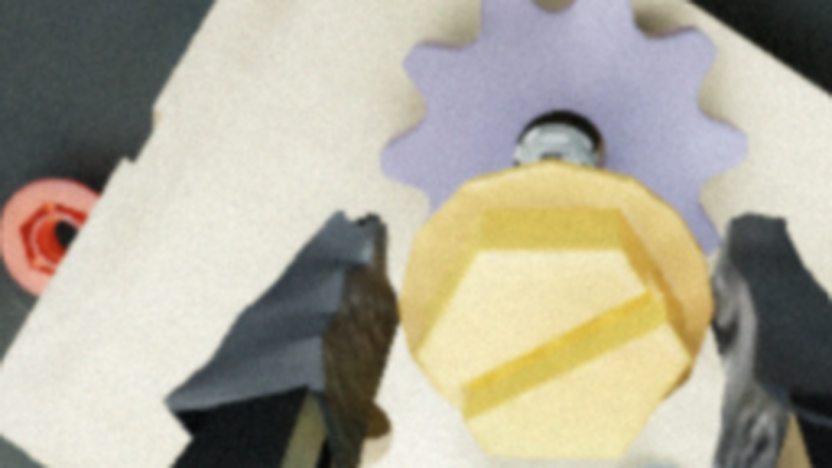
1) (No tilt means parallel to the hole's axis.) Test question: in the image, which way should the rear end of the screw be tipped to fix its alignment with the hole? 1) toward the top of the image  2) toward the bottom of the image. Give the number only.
1

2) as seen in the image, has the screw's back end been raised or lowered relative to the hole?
it's been lowered.
